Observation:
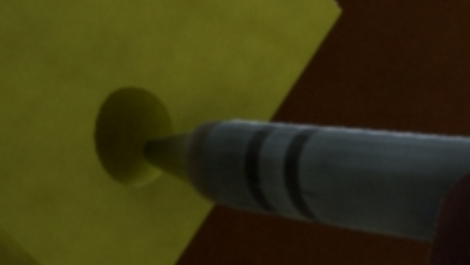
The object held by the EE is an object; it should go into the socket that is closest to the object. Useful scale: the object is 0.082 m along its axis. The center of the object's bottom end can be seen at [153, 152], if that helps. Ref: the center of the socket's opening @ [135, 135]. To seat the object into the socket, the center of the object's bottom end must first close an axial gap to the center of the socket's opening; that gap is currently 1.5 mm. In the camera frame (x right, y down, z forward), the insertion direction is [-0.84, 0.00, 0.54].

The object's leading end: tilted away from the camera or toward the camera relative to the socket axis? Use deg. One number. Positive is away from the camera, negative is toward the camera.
+11
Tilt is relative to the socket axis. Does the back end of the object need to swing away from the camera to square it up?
Yes
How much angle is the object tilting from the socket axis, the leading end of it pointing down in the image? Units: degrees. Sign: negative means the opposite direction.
-1
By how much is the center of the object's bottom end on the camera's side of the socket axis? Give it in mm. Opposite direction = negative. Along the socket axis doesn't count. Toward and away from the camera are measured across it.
-1.0
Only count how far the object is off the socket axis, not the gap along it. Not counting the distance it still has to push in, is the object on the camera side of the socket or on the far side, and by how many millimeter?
On the far side, 1.0 mm.
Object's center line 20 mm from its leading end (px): [273, 165]
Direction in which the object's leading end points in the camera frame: [-0.71, -0.01, 0.70]
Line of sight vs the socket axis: 40°
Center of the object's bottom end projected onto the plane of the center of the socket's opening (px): [142, 151]
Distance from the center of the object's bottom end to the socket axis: 1.8 mm
